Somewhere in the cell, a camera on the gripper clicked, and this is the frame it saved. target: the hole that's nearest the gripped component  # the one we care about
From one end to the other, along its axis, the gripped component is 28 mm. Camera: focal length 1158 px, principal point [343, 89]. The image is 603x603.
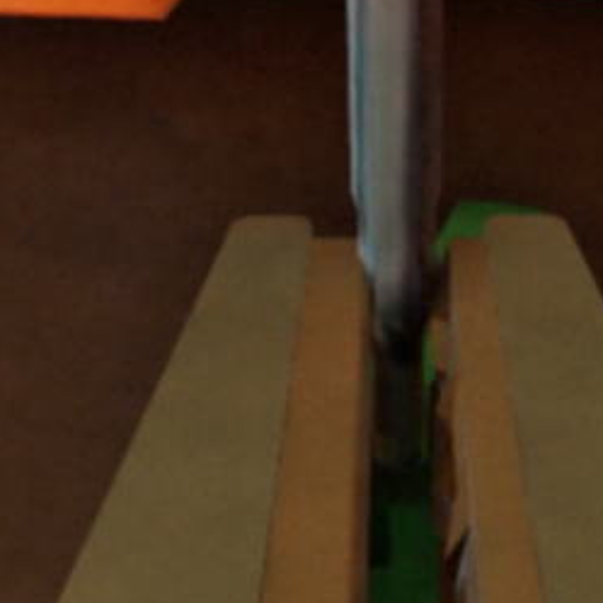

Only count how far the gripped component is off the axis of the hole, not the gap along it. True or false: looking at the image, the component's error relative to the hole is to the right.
True
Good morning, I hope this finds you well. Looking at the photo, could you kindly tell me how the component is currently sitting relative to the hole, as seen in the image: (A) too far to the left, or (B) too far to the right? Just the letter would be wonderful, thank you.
B
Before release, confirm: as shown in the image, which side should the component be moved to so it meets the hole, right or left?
Left
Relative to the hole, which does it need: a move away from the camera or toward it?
toward
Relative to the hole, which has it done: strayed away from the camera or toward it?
away
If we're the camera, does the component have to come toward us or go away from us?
toward us
